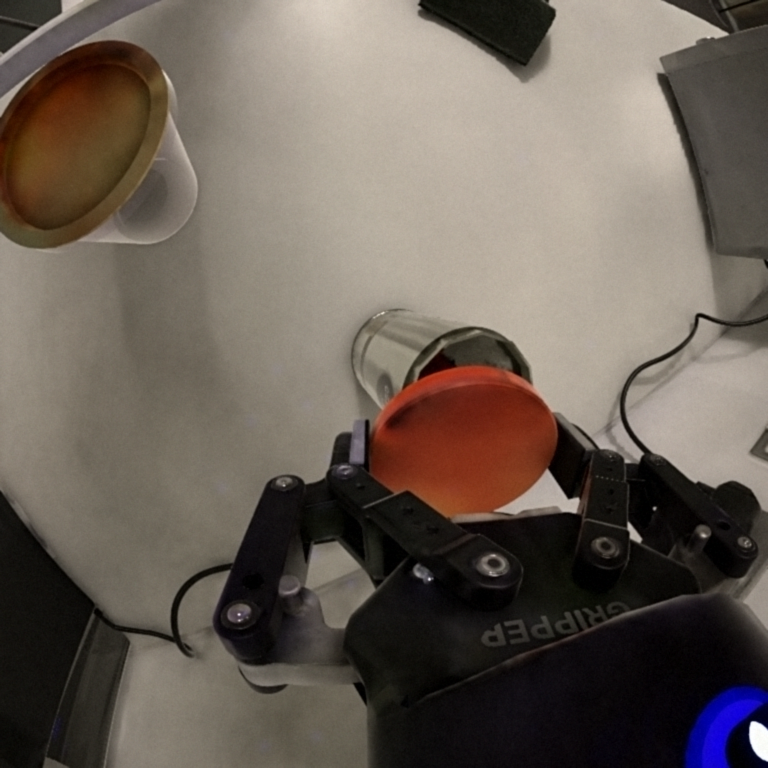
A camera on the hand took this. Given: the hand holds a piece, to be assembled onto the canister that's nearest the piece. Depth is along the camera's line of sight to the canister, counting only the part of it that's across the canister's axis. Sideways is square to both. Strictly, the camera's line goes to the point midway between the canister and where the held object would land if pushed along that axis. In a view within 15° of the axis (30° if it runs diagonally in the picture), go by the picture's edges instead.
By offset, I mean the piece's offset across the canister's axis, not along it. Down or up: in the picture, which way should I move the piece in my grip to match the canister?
up
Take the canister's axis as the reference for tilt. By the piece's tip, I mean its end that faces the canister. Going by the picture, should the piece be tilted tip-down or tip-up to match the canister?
tip-down
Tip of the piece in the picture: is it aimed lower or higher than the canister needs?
higher
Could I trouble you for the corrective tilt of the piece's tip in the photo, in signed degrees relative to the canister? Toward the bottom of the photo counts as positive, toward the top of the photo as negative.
+23°
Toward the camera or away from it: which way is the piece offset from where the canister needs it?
Toward
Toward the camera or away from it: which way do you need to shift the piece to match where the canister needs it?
Away
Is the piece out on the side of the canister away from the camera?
No
